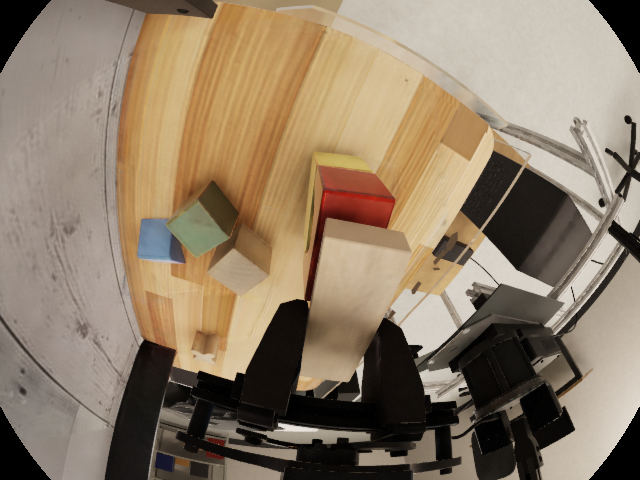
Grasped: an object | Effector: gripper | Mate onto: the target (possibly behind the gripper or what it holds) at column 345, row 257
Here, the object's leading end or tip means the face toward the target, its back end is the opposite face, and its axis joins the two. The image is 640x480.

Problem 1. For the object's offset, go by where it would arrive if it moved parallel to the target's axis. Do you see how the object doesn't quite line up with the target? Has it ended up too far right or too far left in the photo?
It's ended up too far left.

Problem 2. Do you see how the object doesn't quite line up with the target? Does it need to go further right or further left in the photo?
It needs to go further right.

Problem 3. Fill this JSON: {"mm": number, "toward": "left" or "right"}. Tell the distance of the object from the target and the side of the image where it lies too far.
{"mm": 6.9, "toward": "left"}

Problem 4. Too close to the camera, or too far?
Too far.

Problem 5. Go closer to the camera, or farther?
Closer.

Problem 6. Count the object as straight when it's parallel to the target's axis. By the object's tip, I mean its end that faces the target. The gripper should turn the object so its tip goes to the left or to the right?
So the tip goes to the left.

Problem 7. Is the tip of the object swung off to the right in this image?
Yes.

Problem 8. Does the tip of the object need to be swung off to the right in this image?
No.

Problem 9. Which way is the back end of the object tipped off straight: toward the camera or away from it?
The back end is tipped toward the camera.
